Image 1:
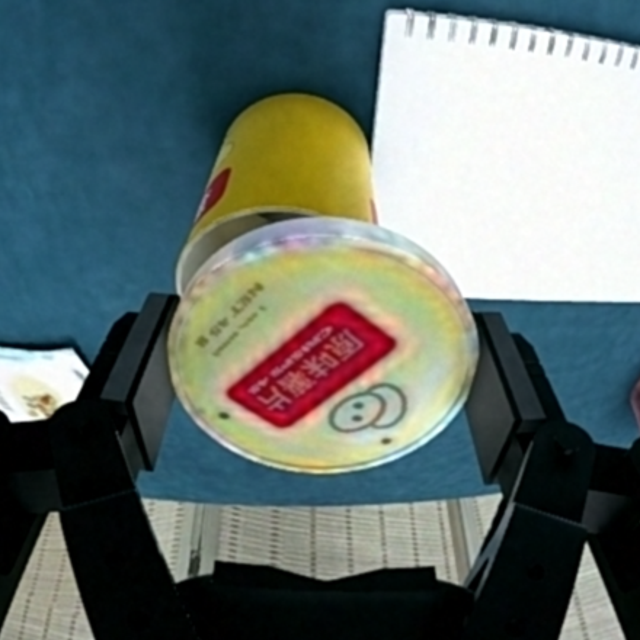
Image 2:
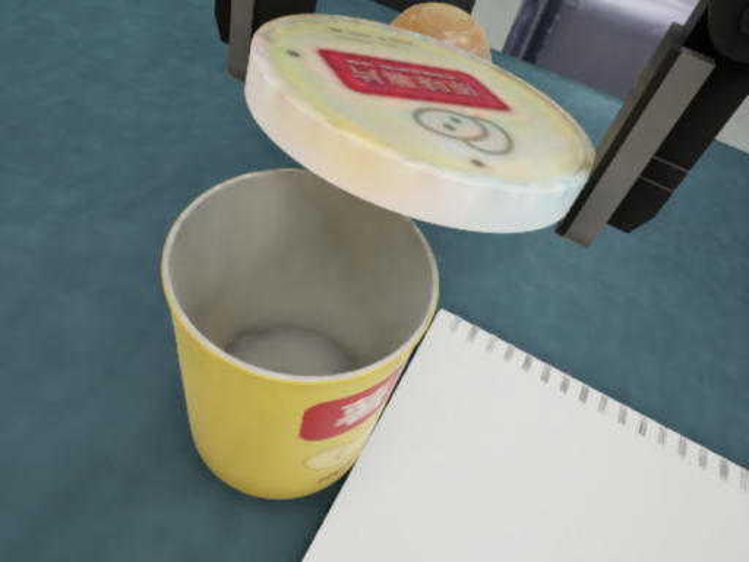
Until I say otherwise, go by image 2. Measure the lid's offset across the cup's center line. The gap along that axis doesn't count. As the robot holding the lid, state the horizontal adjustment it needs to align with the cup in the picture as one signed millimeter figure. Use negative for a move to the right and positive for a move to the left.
+16.8 mm

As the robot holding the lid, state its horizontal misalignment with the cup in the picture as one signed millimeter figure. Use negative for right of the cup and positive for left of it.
-16.8 mm

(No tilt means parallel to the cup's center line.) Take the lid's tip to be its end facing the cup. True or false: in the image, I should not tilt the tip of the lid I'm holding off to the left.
True

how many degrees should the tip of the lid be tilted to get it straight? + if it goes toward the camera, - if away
-10.9°

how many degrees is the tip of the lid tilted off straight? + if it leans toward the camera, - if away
+10.9°

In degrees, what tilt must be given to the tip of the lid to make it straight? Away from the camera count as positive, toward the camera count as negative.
+10.9°

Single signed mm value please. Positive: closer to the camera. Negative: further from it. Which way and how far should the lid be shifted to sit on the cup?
11.9

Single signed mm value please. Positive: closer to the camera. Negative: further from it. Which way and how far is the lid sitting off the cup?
-11.9
